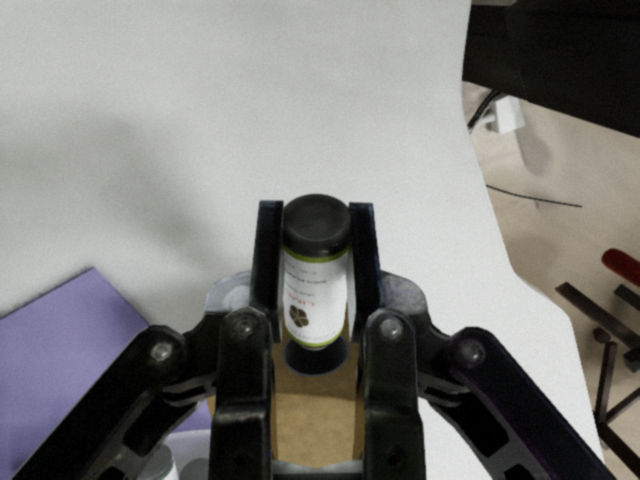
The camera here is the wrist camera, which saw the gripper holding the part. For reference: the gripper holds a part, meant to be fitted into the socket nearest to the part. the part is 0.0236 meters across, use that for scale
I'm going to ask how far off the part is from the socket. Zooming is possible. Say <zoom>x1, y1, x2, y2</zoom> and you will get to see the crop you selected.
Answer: <zoom>160, 150, 490, 480</zoom>
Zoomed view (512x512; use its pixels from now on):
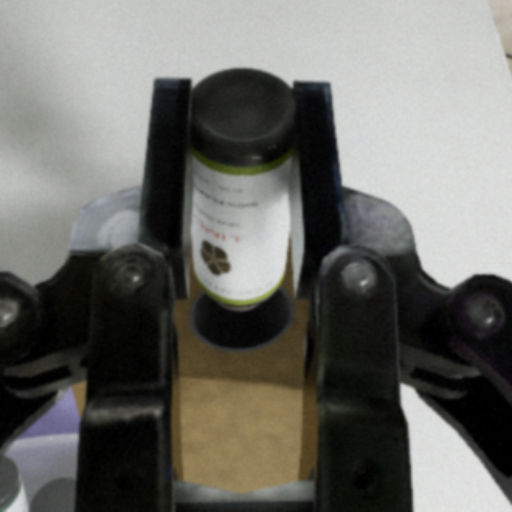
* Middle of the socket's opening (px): x=241, y=311
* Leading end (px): x=239, y=284
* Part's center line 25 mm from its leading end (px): x=240, y=232
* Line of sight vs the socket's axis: 47 degrees
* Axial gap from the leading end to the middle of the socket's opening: 9 mm
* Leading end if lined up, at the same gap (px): x=238, y=285
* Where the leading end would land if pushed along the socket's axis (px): x=241, y=310
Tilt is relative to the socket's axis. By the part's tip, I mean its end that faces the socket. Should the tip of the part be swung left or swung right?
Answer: It should be swung right.
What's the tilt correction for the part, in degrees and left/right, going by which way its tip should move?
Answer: 4° right
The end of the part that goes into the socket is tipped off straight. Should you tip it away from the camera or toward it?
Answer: toward
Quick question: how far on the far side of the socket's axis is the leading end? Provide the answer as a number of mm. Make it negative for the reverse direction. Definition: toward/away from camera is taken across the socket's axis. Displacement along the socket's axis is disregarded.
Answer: 1
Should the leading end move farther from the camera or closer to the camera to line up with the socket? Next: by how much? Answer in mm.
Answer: 1 mm closer
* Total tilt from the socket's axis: 20 degrees
